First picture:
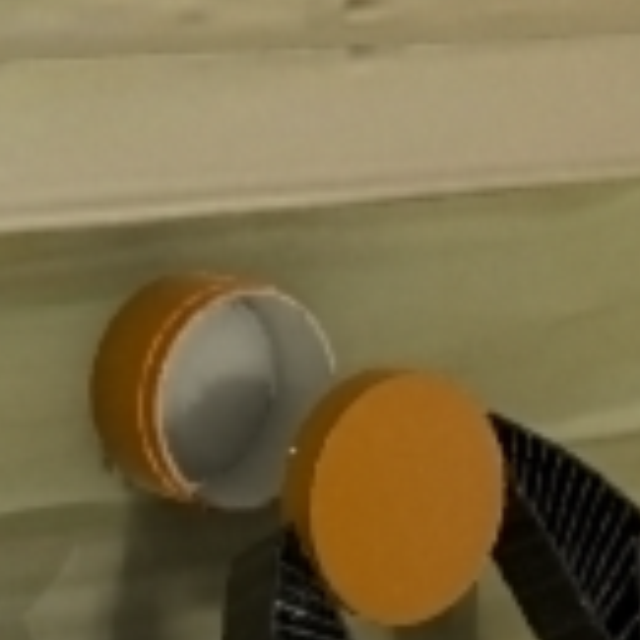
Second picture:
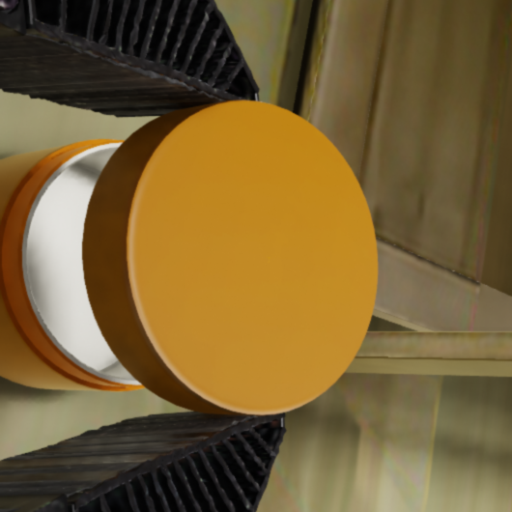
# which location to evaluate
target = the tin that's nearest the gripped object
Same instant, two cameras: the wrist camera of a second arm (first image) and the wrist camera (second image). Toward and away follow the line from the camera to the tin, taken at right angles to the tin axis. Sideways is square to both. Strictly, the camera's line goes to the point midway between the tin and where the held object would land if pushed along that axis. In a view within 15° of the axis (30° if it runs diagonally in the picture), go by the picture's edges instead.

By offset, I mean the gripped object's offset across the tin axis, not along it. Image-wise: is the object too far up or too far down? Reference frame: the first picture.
Too far down
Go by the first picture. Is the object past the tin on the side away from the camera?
Yes
